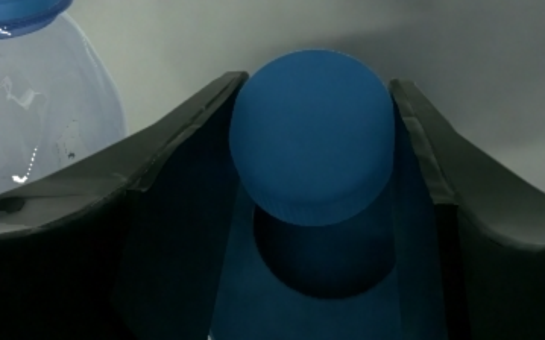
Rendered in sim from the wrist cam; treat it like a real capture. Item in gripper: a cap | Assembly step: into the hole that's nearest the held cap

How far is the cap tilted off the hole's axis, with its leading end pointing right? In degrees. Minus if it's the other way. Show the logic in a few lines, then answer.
Leading end at [316, 145]
10 mm back along its center line: [312, 124]
If it were straight, that would be at [319, 126]
The difference has a component of 7.4 px left
At about 5.25 px/mm, that's 7.4 / 5.25 = 1.4 mm
Its rear end leans asin(1.4 / 10) = 8° that way, so its leading end points right
Answer: 8
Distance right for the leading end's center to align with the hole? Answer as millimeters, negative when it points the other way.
6.4
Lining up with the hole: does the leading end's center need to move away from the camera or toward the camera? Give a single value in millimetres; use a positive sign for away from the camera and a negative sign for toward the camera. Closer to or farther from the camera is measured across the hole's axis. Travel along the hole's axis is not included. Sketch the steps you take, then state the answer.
Leading end at [316, 145], hole at [331, 213]
Gap along the axis ≈ 26.6 mm
Pushed straight in, it lands at [310, 185]
Its miss has a component of 23.2 px away from the camera
Scale that way ≈ 4.31 px/mm
Offset = 23.2 / 4.31 = 5.4 mm
Answer: -5.4
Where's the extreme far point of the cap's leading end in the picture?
[333, 75]
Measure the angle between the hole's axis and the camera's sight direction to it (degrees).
15
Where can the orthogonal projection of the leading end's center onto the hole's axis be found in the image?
[342, 177]
